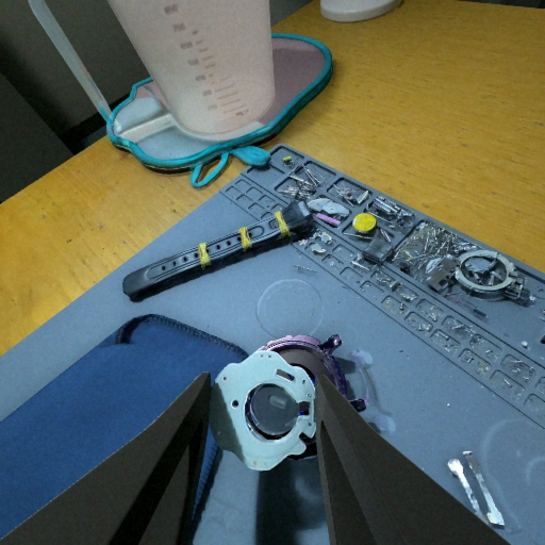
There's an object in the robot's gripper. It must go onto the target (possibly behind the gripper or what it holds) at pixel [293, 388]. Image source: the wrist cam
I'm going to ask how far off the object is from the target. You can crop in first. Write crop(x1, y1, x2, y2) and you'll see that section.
crop(160, 305, 400, 545)
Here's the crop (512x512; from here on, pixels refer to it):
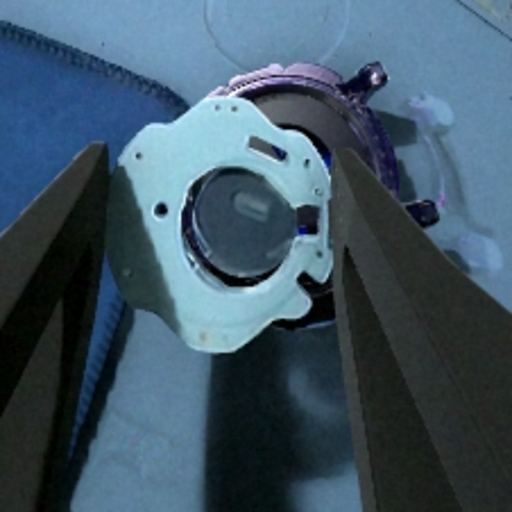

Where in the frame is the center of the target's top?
[283, 177]

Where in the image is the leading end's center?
[220, 215]

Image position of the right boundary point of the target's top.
[370, 174]

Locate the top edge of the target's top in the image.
[281, 92]

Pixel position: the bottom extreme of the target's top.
[287, 274]

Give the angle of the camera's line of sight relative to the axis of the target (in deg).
11°

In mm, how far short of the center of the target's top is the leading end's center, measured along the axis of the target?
Hard to tell when looking along the axis: roughly 31 to 47 mm. A look from the side would settle it.

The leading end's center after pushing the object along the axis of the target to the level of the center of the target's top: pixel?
[251, 234]

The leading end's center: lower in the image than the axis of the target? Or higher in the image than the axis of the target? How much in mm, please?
Lower, 11.4 mm

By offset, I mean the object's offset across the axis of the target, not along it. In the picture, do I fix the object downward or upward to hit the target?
Fix it upward in the picture.

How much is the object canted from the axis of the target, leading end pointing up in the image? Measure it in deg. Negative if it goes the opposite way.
+14

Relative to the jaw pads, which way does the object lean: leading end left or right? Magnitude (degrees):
Can't tell exactly from this view: somewhere between 14° left and 14° right. I'd look again from closer, or from another side.
